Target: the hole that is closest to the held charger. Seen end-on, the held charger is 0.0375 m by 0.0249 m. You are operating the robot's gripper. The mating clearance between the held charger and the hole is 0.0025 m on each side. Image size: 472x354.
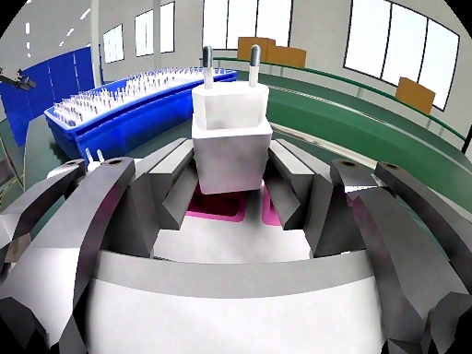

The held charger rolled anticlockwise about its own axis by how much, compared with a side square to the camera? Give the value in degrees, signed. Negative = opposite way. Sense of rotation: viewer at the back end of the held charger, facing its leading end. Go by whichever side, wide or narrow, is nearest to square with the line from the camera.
8
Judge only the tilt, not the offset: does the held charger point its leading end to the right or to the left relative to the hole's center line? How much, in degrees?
Left, 6 degrees
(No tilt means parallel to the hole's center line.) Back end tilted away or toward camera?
away
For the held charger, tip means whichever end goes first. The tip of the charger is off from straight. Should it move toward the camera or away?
away
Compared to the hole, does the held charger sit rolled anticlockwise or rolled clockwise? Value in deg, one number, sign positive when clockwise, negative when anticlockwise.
-16
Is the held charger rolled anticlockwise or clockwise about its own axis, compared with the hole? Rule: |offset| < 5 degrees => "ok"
Anticlockwise
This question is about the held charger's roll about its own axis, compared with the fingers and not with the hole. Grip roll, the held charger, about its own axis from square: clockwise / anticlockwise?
Anticlockwise
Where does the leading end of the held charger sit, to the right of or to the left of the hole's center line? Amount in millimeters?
Right, 16.1 mm
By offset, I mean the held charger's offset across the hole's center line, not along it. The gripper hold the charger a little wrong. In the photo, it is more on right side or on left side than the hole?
Right side
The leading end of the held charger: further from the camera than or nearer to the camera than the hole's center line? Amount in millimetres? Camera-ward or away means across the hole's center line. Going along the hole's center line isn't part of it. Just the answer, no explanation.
Further, 3.0 mm
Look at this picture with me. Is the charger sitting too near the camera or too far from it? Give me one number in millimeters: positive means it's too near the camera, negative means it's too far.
-3.0 mm
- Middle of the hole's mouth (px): [208, 192]
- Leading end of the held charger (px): [229, 177]
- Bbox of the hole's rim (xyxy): [173, 171, 242, 217]
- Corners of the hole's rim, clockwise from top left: [184, 171], [242, 176], [236, 217], [173, 209]
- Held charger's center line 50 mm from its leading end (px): [230, 107]
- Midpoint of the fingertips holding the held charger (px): [231, 157]
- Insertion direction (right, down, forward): [0.04, 0.54, 0.84]
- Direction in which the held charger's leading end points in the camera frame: [-0.03, 0.65, 0.76]
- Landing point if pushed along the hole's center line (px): [230, 183]
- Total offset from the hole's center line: 16.4 mm
